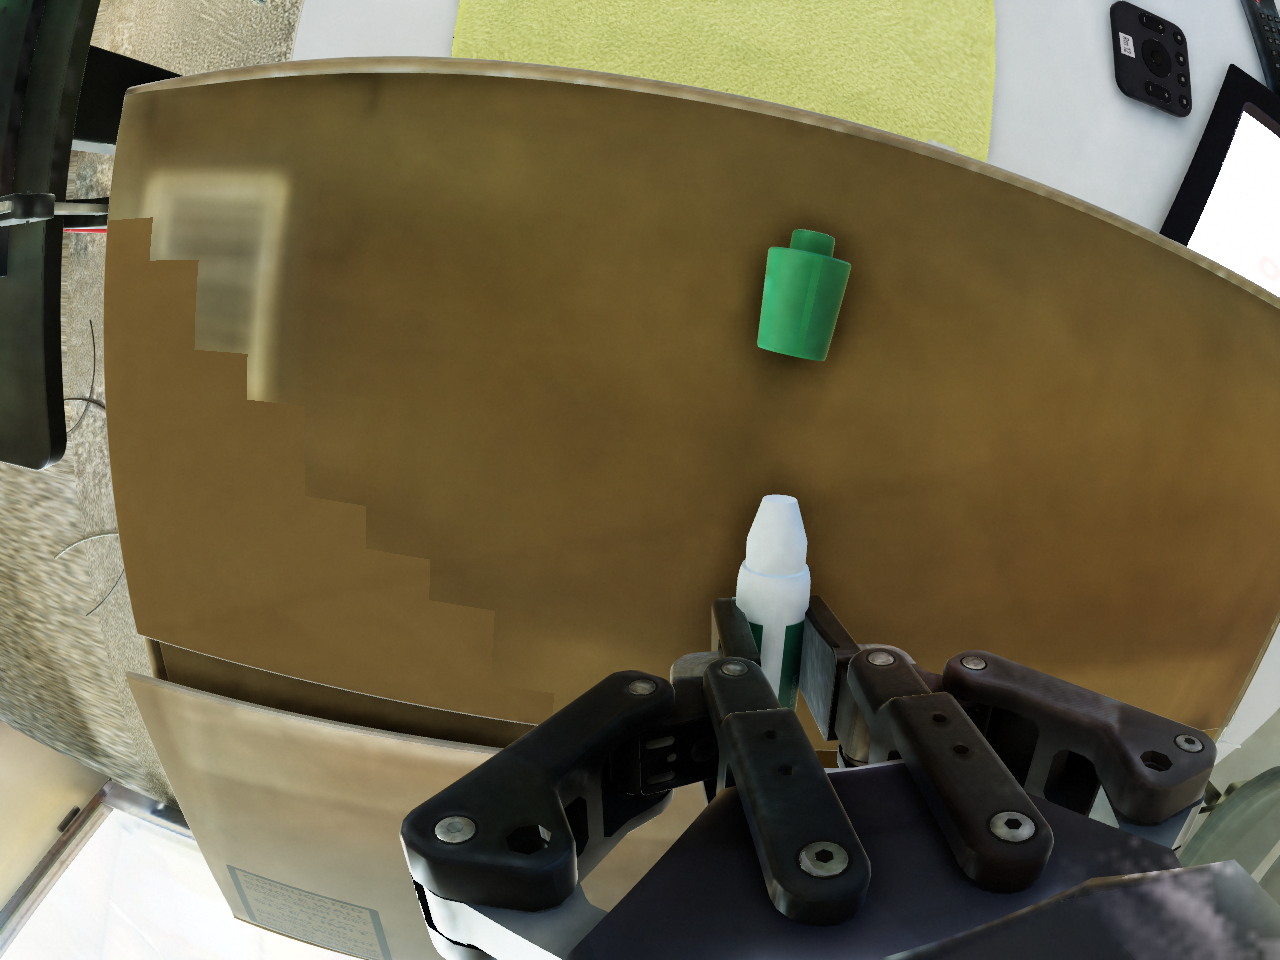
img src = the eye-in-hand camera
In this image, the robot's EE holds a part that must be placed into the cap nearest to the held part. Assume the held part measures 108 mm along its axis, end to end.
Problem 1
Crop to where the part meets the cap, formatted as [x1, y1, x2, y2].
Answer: [520, 230, 1000, 710]
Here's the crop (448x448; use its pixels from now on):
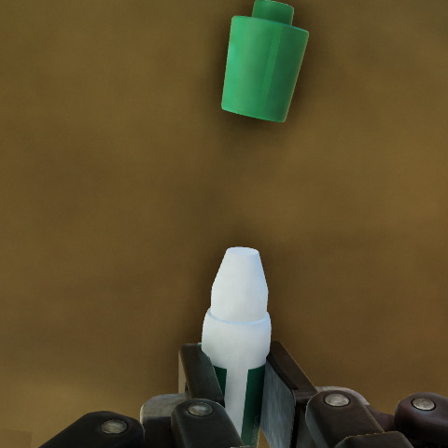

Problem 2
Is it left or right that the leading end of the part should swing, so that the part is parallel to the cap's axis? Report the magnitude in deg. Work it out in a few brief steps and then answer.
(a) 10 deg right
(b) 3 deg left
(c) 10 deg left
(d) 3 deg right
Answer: Leading end at [242, 251]
30 mm back along its center line: [234, 360]
If it were straight, that would be at [215, 355]
The difference has a component of 19.3 px right
At about 3.74 px/mm, that's 19.3 / 3.74 = 5.2 mm
Its tail end leans asin(5.2 / 30) = 10° that way, so its leading end points left
So: a

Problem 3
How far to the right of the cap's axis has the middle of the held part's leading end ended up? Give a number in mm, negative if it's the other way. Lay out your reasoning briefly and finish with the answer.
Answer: Leading end at [242, 251], cap at [253, 114]
Gap along the axis ≈ 33.1 mm
Pushed straight in, it lands at [272, 120]
Its miss has a component of 20.5 px right
Scale that way ≈ 4.11 px/mm
Offset = 20.5 / 4.11 = 5.0 mm
So: 5.0
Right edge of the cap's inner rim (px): [282, 121]
